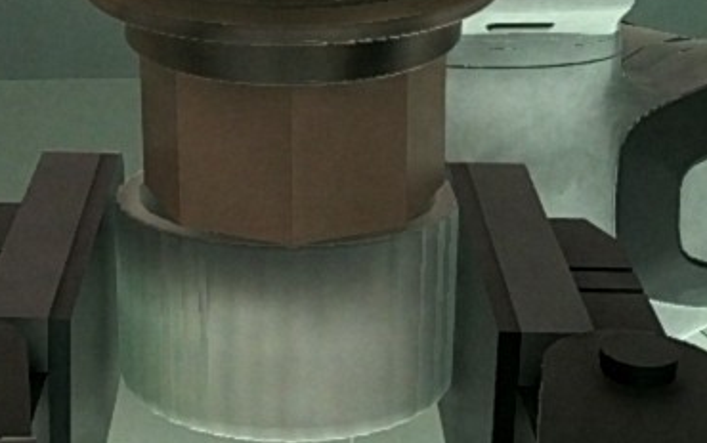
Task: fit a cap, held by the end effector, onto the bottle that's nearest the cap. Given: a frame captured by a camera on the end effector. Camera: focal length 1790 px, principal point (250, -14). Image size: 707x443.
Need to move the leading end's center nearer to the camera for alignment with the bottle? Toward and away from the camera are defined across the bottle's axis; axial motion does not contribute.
Yes
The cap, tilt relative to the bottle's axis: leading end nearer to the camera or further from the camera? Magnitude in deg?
Further, 6°
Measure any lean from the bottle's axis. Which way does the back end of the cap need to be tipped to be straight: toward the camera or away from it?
The back end needs to be tipped away from the camera.
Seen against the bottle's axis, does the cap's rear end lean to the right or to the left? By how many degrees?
Left, 1°
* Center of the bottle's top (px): (294, 183)
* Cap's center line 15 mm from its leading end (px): (286, 363)
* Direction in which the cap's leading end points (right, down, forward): [0.00, -0.99, -0.17]
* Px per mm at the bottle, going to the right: 12.7
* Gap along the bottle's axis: 4 mm
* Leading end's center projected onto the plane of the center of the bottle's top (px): (287, 152)
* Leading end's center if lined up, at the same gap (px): (294, 224)
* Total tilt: 6°
